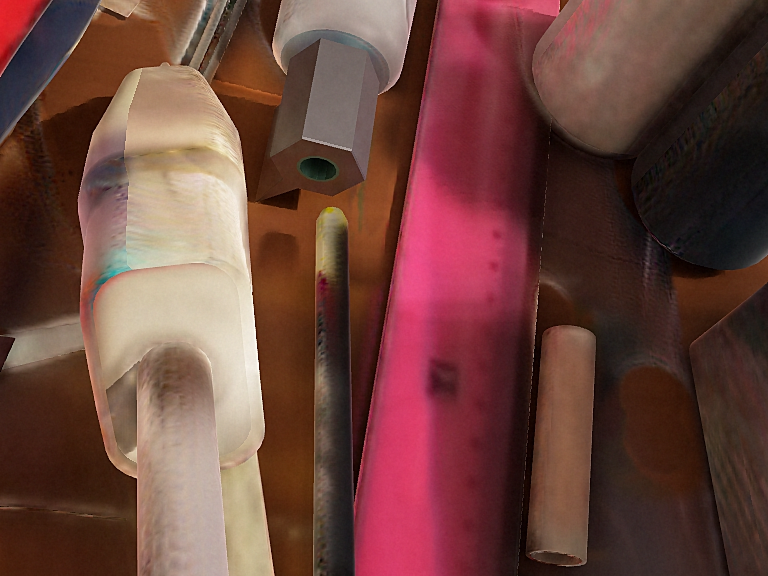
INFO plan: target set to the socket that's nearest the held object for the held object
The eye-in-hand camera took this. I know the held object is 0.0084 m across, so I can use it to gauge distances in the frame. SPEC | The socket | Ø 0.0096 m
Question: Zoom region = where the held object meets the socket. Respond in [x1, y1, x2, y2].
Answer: [270, 140, 450, 320]
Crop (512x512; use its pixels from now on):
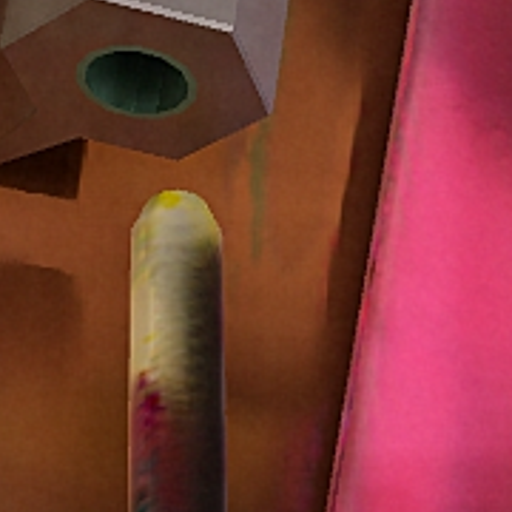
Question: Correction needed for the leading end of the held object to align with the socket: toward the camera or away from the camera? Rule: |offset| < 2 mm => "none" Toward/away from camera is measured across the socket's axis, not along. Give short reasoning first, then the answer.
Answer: Leading end at (176, 211), socket at (136, 82)
Gap along the axis ≈ 8.0 mm
Pushed straight in, it lands at (187, 140)
Its miss has a component of 47.8 px away from the camera
Scale that way ≈ 6.21 px/mm
Offset = 47.8 / 6.21 = 7.7 mm
Final answer: toward
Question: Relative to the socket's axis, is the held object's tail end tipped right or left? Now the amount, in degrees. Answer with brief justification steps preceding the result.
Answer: Leading end at (176, 211)
30 mm back along its center line: (177, 479)
If it were straight, that would be at (129, 503)
The difference has a component of 42.8 px right
At about 11.75 px/mm, that's 42.8 / 11.75 = 3.6 mm
Its tail end leans asin(3.6 / 30) = 7° that way, so its leading end points left
Final answer: right, 7°
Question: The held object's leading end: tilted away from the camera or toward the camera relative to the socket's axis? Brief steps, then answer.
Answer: If it were straight, the held object would be seen about 58° from end-on
It's seen about 49° from end-on
Its tail end leans 58 - 49 = 9° toward the camera, so its leading end points away from the camera
Final answer: away
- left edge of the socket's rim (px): (84, 73)
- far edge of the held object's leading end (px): (172, 237)
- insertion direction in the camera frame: [0.11, -0.88, 0.47]
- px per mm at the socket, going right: 11.1
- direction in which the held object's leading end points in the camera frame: [-0.04, -0.80, 0.60]
